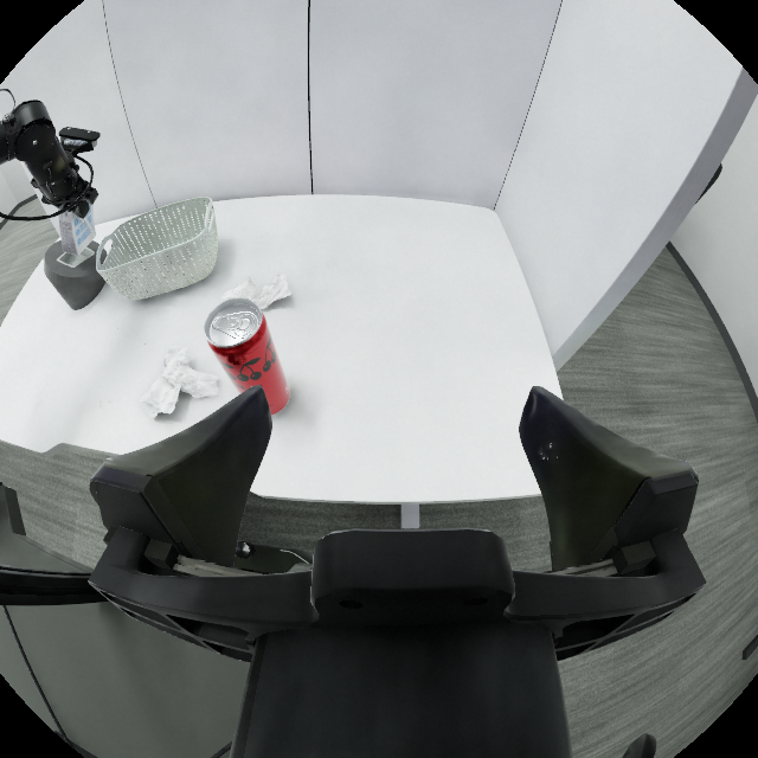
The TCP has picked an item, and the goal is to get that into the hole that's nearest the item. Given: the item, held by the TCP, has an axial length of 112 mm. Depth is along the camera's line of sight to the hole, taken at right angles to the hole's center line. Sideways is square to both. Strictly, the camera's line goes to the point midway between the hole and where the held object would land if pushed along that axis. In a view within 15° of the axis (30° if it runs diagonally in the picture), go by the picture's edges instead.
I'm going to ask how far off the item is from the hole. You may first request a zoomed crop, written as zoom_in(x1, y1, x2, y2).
zoom_in(30, 200, 150, 320)
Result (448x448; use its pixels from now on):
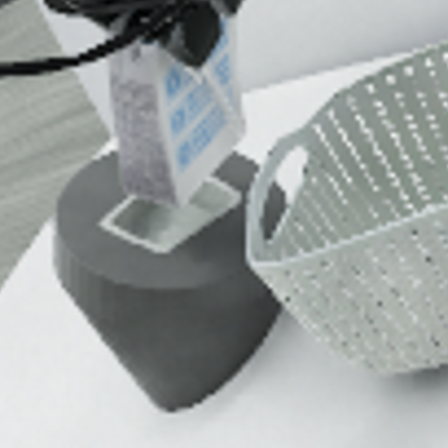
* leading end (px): (187, 164)
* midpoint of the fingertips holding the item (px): (178, 38)
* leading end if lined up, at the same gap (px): (179, 163)
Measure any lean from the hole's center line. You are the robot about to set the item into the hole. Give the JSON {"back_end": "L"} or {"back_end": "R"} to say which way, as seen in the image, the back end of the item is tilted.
{"back_end": "L"}
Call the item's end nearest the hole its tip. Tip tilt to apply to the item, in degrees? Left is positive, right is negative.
+14°
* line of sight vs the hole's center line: 57°
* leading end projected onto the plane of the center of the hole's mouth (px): (180, 208)
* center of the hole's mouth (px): (173, 207)
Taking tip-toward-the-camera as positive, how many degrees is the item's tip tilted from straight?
-12 degrees
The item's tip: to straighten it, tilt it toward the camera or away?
Toward, by 12°.
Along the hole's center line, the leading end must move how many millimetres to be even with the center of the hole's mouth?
Unclear from this far: about 0 to 73 mm. A closer look would settle it.
